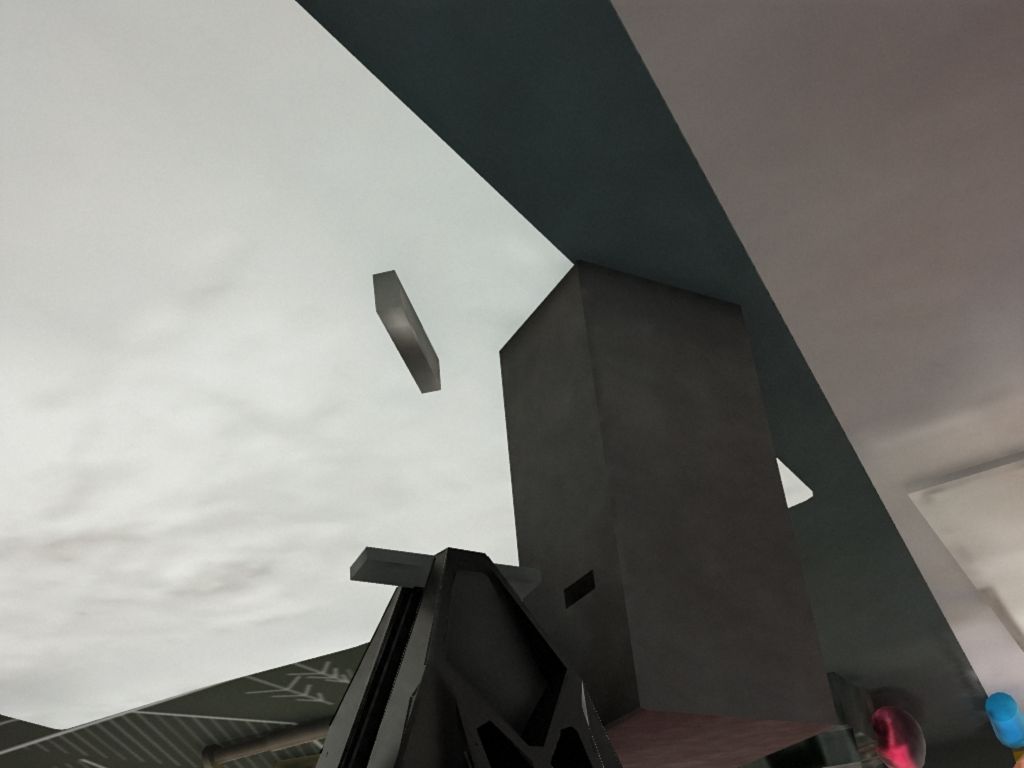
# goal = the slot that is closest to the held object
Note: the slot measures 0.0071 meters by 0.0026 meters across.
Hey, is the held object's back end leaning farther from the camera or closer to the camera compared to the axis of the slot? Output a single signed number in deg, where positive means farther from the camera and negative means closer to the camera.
-1
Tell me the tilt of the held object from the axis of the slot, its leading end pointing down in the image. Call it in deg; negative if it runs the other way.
-1
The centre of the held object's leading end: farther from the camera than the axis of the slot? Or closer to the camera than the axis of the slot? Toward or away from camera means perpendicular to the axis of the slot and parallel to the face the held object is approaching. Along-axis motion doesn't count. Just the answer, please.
farther
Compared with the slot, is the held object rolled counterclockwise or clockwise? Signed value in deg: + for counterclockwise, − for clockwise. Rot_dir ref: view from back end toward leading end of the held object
2
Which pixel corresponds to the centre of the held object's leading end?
(530, 585)
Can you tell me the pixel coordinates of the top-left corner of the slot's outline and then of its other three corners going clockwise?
(563, 589), (592, 568), (595, 588), (565, 609)
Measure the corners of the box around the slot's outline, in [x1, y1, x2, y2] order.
[563, 568, 595, 609]
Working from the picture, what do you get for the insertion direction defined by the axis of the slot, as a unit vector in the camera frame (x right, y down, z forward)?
[0.88, 0.19, 0.44]
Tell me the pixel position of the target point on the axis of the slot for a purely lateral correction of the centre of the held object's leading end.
(540, 584)
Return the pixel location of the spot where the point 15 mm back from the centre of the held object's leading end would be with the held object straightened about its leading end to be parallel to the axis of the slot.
(422, 571)
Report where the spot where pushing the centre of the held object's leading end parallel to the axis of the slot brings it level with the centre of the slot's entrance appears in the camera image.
(569, 590)
